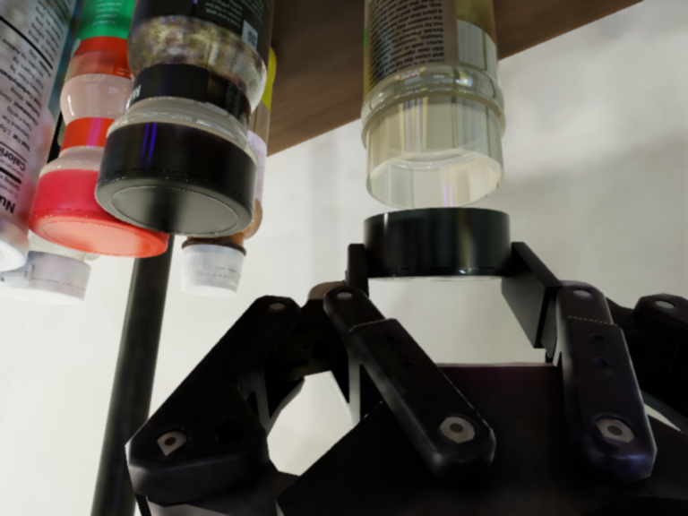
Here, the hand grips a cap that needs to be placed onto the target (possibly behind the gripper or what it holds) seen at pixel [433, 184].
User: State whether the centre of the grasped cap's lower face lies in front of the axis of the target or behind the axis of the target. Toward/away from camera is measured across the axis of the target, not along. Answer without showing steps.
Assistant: behind
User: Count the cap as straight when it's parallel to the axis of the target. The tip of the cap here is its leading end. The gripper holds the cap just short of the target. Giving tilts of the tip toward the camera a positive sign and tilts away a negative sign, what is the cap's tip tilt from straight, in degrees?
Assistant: +13°
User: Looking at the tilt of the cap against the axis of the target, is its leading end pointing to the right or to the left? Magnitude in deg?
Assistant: right, 1°
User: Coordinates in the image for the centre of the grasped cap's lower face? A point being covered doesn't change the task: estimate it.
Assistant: [433, 221]
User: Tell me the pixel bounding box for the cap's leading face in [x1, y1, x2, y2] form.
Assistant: [362, 206, 509, 231]
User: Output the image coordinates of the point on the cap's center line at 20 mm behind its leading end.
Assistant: [435, 273]
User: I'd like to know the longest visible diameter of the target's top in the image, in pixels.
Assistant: 131 px
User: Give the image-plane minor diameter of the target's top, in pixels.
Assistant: 58 px
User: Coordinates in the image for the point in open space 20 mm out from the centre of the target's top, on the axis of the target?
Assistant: [435, 234]
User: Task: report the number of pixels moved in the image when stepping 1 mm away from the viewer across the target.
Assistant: 1.2
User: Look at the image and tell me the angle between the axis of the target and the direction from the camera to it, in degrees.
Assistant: 63°
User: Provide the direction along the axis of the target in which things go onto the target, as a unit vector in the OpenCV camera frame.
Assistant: [0.03, -0.95, 0.30]
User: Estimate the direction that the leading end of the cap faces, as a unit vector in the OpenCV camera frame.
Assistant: [-0.01, -1.00, 0.08]
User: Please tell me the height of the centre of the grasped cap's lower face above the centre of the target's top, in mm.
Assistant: 13 mm
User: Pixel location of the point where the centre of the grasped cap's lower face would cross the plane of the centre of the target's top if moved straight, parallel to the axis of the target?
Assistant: [432, 190]
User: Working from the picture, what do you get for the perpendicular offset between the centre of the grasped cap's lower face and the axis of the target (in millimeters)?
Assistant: 5 mm
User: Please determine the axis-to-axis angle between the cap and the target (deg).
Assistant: 13°
